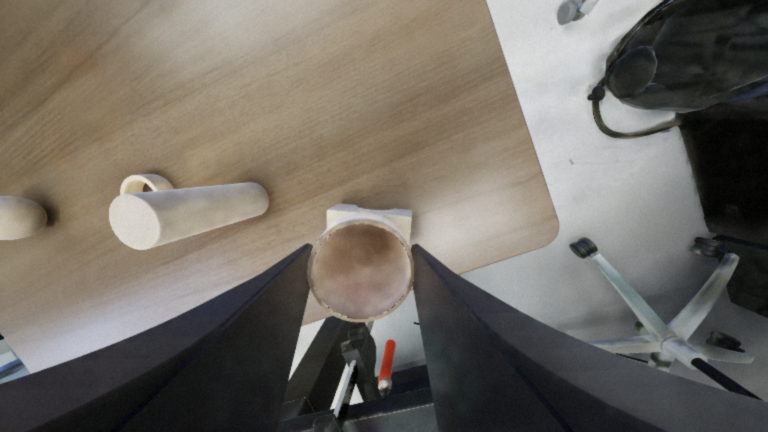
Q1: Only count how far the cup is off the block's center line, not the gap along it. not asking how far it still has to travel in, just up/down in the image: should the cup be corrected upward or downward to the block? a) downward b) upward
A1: b

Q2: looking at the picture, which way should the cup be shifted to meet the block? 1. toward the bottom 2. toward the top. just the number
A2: 2

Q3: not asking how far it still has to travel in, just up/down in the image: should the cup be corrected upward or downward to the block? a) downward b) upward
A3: b

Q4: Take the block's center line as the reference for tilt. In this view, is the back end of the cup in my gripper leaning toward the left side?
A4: No

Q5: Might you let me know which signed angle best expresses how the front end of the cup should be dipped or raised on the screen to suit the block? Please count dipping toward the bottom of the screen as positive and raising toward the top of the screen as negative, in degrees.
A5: -5°

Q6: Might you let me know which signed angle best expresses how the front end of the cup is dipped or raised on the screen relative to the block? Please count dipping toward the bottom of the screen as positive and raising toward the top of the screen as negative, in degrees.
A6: +5°

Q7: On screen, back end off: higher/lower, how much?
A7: Higher, 5°
